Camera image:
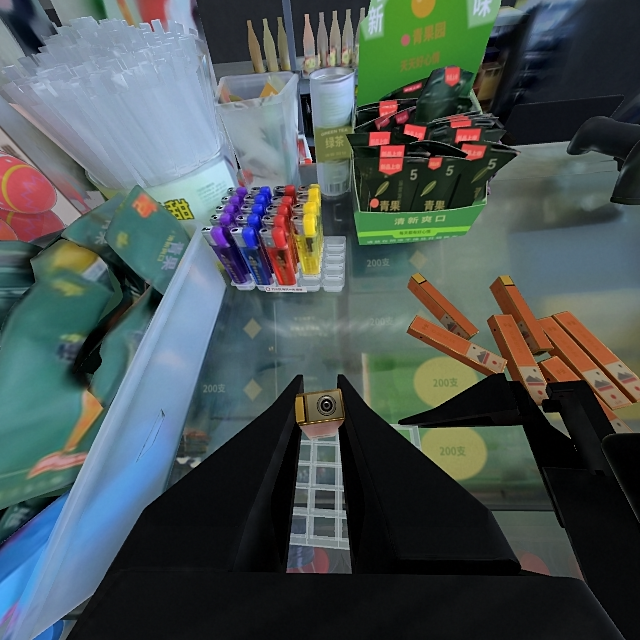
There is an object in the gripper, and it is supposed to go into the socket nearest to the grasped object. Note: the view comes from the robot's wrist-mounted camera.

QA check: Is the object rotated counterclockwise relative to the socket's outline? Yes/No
Yes
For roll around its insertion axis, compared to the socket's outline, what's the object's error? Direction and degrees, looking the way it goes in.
Counterclockwise 9°
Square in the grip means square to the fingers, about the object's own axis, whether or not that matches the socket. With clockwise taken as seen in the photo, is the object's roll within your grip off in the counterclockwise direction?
Yes
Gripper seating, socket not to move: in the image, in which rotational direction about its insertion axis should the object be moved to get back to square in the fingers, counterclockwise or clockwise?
Clockwise
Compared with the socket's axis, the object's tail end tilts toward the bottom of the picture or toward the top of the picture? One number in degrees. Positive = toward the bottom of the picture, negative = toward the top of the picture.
0
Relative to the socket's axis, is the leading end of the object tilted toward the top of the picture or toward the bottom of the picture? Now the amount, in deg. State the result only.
0 deg
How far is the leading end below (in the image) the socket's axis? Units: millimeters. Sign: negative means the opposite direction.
-0.2
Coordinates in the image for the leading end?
(321, 428)
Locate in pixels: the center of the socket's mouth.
(325, 432)
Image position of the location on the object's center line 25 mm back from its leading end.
(321, 424)
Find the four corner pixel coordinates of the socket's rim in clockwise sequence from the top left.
(314, 422), (337, 423), (338, 442), (313, 441)
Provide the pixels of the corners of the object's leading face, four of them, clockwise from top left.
(307, 421), (332, 418), (335, 436), (309, 440)
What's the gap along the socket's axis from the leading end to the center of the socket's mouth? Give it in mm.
Unclear when looking along the axis: about 8 to 28 mm. A side view would help.
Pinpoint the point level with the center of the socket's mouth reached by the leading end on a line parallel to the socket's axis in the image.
(323, 431)
